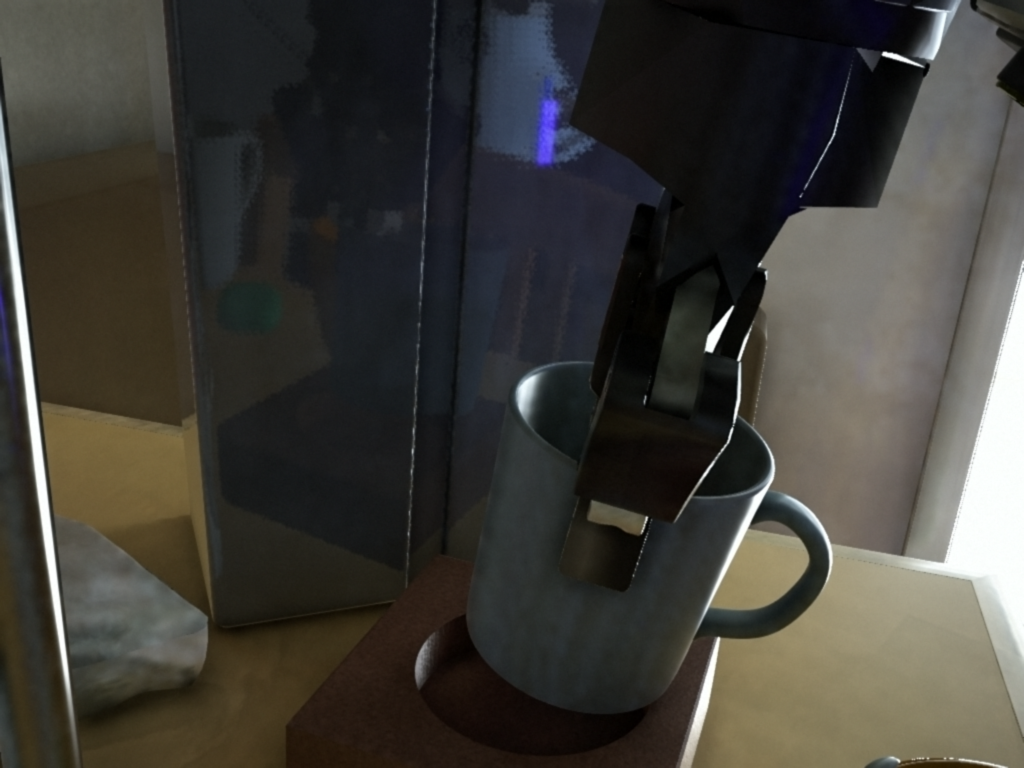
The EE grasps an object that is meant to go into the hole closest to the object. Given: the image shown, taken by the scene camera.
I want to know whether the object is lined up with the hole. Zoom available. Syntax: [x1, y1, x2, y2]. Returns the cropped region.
[300, 278, 790, 768]
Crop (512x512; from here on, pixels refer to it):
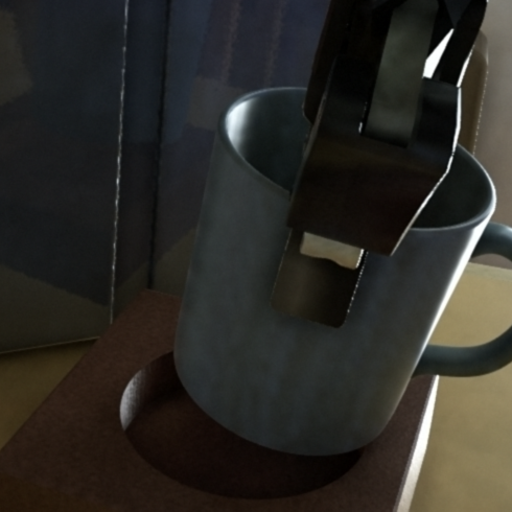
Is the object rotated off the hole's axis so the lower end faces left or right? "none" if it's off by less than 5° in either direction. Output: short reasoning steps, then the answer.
Lower end at (283, 372)
20 mm back along its center line: (298, 326)
If it were straight, that would be at (288, 323)
The difference has a component of 10.2 px right
At about 2.97 px/mm, that's 10.2 / 2.97 = 3.4 mm
Its back end leans asin(3.4 / 20) = 10° that way, so its lower end points left
Final answer: Left
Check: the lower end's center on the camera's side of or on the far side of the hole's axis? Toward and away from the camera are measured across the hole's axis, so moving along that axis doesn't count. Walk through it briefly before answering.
Lower end at (283, 372), hole at (245, 411)
Gap along the axis ≈ 11.7 mm
Pushed straight in, it lands at (280, 401)
Its miss has a component of 14.3 px away from the camera
Scale that way ≈ 1.78 px/mm
Offset = 14.3 / 1.78 = 8.0 mm
Final answer: Far side
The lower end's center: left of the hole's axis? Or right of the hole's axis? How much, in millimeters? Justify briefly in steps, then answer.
Lower end at (283, 372), hole at (245, 411)
Gap along the axis ≈ 11.7 mm
Pushed straight in, it lands at (280, 401)
Its miss has a component of 33.8 px right
Scale that way ≈ 2.9 px/mm
Offset = 33.8 / 2.9 = 11.7 mm
Final answer: Right, 11.7 mm
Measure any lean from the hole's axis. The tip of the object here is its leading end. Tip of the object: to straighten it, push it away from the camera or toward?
Toward
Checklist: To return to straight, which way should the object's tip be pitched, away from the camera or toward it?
The tip should be pitched 3° toward the camera.
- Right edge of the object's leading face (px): (392, 401)
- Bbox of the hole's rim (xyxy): [121, 341, 369, 498]
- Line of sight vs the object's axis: 53°
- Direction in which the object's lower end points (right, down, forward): [-0.23, 0.88, 0.42]
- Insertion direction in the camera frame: [-0.07, 0.93, 0.36]
